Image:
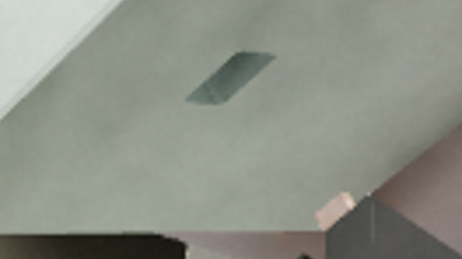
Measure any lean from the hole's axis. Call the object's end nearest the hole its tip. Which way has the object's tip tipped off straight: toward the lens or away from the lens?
Toward the lens, by 8°.
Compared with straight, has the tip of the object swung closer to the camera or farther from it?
closer
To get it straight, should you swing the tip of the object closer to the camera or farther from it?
farther
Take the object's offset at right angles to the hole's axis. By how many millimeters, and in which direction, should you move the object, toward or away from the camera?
6.5 mm toward the camera
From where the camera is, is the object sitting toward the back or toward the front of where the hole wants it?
back
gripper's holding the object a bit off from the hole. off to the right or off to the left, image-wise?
to the right
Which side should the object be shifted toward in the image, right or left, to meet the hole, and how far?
Left, 3.5 mm
